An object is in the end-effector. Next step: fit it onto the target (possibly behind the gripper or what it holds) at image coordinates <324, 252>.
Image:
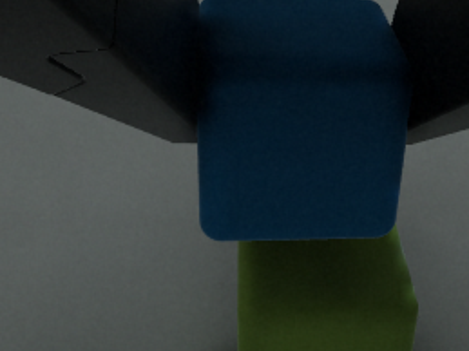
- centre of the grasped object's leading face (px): (292, 195)
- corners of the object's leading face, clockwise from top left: (203, 153), (364, 152), (394, 244), (202, 249)
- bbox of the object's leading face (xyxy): [202, 152, 394, 249]
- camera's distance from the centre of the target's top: 12.8 cm
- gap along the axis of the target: 11.2 mm
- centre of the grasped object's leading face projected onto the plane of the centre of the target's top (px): (290, 256)
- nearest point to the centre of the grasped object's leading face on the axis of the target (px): (328, 191)

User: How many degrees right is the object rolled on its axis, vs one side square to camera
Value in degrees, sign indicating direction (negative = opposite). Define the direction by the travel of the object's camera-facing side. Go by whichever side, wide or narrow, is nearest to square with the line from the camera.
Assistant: 6

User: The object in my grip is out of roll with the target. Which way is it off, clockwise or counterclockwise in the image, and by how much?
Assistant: Counterclockwise, by 2°.

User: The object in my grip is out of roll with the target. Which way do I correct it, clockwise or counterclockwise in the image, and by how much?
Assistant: Clockwise, by 2°.

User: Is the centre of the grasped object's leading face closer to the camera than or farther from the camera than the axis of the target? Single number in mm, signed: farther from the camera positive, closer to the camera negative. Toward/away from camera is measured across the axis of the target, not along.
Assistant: -1.6

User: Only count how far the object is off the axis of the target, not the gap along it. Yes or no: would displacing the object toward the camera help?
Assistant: No
